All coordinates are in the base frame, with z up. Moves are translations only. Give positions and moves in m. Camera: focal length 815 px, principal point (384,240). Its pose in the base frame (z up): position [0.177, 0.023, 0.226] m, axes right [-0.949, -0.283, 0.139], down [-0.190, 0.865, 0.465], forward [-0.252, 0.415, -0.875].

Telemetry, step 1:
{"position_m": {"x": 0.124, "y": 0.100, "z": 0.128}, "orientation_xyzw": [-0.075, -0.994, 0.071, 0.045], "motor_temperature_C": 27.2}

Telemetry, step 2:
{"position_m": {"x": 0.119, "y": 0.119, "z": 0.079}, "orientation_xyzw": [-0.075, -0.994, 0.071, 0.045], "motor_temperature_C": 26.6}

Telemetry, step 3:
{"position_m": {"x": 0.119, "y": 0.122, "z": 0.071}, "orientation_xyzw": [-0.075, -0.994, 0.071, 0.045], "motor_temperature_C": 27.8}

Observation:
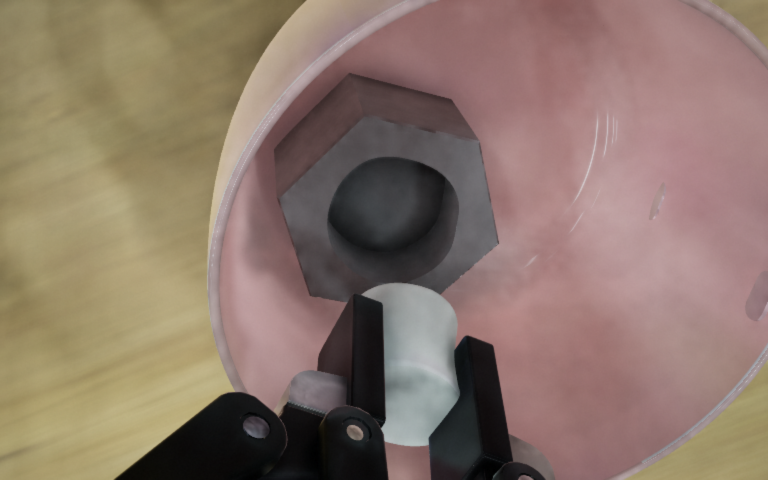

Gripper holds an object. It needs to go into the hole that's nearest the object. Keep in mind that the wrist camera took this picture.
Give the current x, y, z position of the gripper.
{"x": 0.119, "y": 0.122, "z": 0.071}
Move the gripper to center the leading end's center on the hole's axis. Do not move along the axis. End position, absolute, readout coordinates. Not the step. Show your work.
Now at {"x": 0.119, "y": 0.122, "z": 0.071}
Move by {"x": 0.006, "y": -0.020, "z": 0.000}
x: 0.119 + 0.006 = 0.125
y: 0.122 - 0.020 = 0.102
z: 0.071 + 0.000 = 0.071
Answer: {"x": 0.125, "y": 0.102, "z": 0.071}
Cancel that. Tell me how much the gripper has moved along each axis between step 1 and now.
{"x": -0.005, "y": 0.022, "z": -0.057}
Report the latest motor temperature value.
27.8 C
